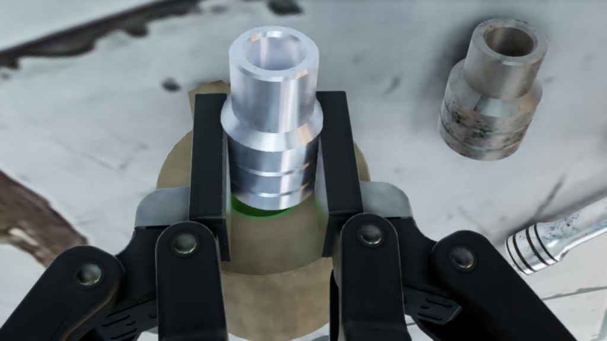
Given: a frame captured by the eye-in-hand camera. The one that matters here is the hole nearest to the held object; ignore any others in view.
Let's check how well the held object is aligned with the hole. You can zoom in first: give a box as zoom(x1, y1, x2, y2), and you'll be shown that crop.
zoom(80, 20, 390, 330)
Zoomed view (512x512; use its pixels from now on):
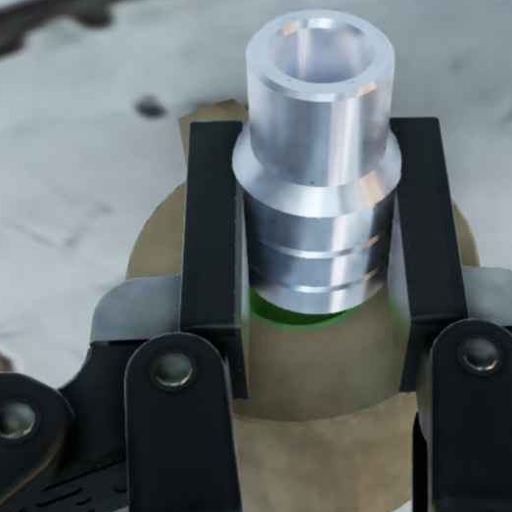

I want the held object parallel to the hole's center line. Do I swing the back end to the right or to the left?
Left

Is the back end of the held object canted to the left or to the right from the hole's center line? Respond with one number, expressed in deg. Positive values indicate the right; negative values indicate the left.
+5

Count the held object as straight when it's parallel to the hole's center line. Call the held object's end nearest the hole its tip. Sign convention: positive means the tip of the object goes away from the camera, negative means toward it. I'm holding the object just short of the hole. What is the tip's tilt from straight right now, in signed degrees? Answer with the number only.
-3

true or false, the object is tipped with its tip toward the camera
true

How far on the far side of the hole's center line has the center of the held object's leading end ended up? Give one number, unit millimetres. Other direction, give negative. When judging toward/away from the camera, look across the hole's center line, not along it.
-8.1

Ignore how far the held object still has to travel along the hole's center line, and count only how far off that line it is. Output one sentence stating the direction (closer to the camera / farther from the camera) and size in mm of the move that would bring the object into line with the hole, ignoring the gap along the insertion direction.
Move it 8.1 mm farther from the camera.
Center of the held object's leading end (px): (316, 255)
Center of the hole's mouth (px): (302, 263)
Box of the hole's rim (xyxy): [230, 208, 375, 325]
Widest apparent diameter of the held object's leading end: 154 px
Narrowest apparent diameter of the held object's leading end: 116 px
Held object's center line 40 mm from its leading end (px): (320, 62)
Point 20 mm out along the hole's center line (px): (293, 192)
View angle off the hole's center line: 37°
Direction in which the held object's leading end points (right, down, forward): [-0.06, 0.66, 0.75]
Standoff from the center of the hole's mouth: 12.6 mm
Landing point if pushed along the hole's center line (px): (320, 297)
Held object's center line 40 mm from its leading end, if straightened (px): (296, 75)
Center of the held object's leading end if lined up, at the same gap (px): (296, 220)
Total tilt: 6°
